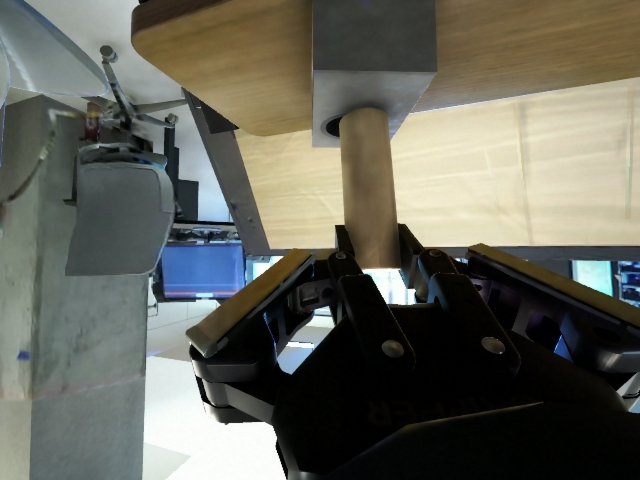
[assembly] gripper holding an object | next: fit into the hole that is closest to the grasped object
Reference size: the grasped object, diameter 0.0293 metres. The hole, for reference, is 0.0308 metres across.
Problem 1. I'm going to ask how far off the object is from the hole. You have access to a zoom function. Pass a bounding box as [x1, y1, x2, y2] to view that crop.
[230, 70, 480, 320]
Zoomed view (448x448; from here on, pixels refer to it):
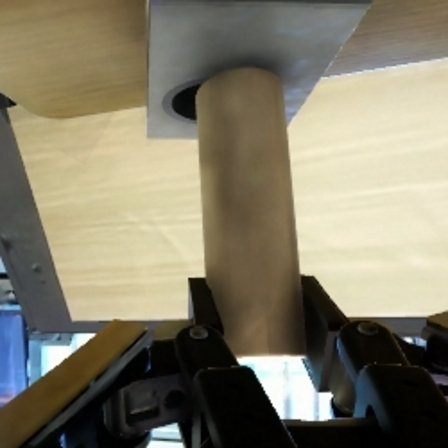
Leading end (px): (238, 93)
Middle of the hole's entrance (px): (213, 103)
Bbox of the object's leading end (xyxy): [195, 65, 283, 117]
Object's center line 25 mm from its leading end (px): (243, 162)
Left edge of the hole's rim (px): (171, 106)
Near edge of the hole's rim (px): (212, 82)
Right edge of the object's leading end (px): (283, 88)
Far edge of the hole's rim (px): (214, 121)
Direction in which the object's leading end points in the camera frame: [-0.04, -0.98, 0.18]
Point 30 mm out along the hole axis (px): (214, 184)
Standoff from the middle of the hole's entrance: 3 mm
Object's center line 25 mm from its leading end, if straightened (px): (240, 166)
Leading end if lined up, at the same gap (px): (213, 111)
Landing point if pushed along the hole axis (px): (238, 84)
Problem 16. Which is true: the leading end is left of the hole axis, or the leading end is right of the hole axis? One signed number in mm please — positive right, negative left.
9
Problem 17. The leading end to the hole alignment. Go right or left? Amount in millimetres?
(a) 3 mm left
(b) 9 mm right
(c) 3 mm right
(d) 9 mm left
d
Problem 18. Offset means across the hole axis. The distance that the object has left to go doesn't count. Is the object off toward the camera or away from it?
toward
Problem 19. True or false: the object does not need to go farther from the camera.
False
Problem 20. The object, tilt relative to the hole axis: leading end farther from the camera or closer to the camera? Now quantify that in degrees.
6° farther
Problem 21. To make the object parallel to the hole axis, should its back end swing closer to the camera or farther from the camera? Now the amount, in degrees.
6° farther
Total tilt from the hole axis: 7°
